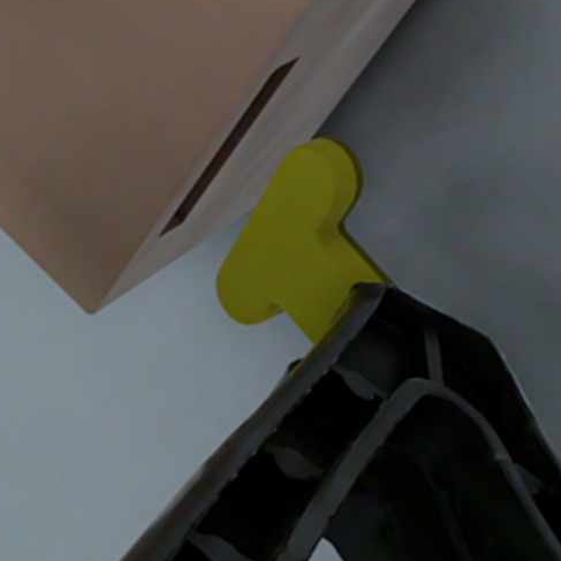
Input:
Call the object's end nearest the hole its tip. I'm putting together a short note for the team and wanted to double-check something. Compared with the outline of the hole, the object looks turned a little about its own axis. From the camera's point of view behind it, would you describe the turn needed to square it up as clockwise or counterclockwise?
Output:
Clockwise

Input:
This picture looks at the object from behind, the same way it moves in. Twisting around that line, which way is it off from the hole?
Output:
Counterclockwise.

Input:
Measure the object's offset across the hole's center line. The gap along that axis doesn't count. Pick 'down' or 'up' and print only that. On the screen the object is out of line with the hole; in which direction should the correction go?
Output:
up

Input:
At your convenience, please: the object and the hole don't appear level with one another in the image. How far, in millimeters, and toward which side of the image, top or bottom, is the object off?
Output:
Toward the bottom, 1.7 mm

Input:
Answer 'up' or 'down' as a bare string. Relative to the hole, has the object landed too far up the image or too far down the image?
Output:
down

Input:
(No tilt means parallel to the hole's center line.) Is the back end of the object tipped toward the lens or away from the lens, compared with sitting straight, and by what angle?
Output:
Toward the lens, 10°

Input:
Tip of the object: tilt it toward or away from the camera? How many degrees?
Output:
Toward, 10°

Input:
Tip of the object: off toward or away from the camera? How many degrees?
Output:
Away, 10°

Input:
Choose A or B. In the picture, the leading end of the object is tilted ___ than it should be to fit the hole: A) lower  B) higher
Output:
B

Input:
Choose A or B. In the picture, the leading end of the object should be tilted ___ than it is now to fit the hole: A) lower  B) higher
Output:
A

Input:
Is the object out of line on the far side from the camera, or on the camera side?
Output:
On the camera side, 1.1 mm.
